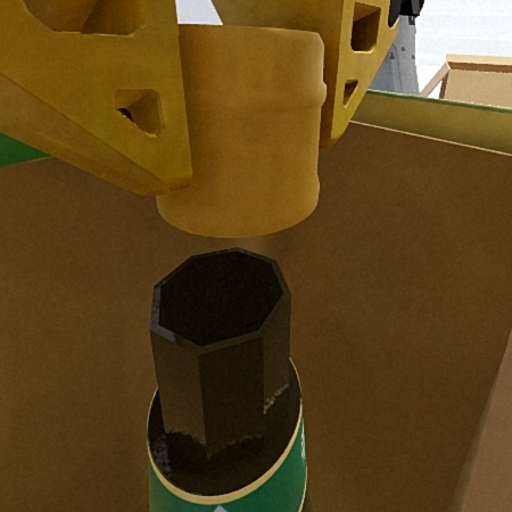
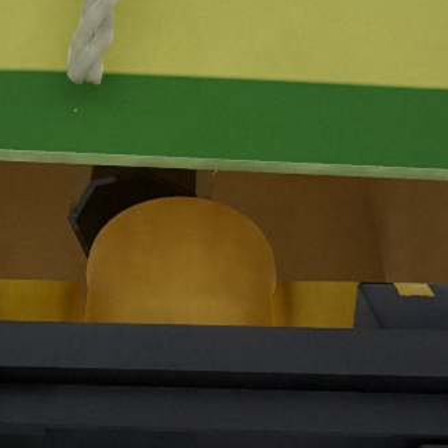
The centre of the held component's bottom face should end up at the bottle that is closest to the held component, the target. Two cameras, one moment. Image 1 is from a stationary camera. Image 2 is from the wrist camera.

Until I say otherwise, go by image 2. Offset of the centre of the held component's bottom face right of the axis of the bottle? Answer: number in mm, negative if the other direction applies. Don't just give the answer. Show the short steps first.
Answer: Leading end at (181, 269), bottle at (139, 226)
Gap along the axis ≈ 16.9 mm
Pushed straight on, it lands at (184, 210)
Its miss has a component of 43.8 px right
Scale that way ≈ 5.07 px/mm
Offset = 43.8 / 5.07 = 8.6 mm
Final answer: 8.6

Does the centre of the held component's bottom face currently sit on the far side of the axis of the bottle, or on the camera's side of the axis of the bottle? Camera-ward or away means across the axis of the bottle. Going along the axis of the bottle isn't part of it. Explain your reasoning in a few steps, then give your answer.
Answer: Image 2: leading end at (181, 269), bottle at (139, 226)
Image 1: leading end at (241, 193), bottle at (221, 289)
Let g be the gap along the axis, d the offset away from image 2's camera, and s the offset to the right in image 2
s ≈ 8.6 mm
In image 2 it looks 6.9 mm out along the axis: 0.65 g + 0.76 d - 0.03 s = 6.9
In image 1 it looks 18.4 mm out along the axis: 0.74 g - 0.59 d + 0.32 s = 18.4
Solving: g = 17.0 mm, d = -5.2 mm
Final answer: Camera's side

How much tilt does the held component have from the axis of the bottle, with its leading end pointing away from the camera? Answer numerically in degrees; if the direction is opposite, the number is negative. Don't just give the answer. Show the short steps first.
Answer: If it were straight, the held component would be seen about 43° from end-on
It's seen about 43° from end-on
Its rear end leans 43 - 43 = 0°
Final answer: 0

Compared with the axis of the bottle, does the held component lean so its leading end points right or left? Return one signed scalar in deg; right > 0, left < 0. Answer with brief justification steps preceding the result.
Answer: Leading end at (181, 269)
10 mm back along its center line: (179, 308)
If it were straight, that would be at (178, 309)
The difference has a component of 1.3 px right
At about 5.77 px/mm, that's 1.3 / 5.77 = 0.2 mm
Its rear end leans asin(0.2 / 10) = 1° that way, so its leading end points left
Final answer: -1
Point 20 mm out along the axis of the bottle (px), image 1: (217, 202)
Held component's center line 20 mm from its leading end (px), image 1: (240, 102)
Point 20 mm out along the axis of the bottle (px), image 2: (131, 297)
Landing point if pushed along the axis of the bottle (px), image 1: (242, 258)
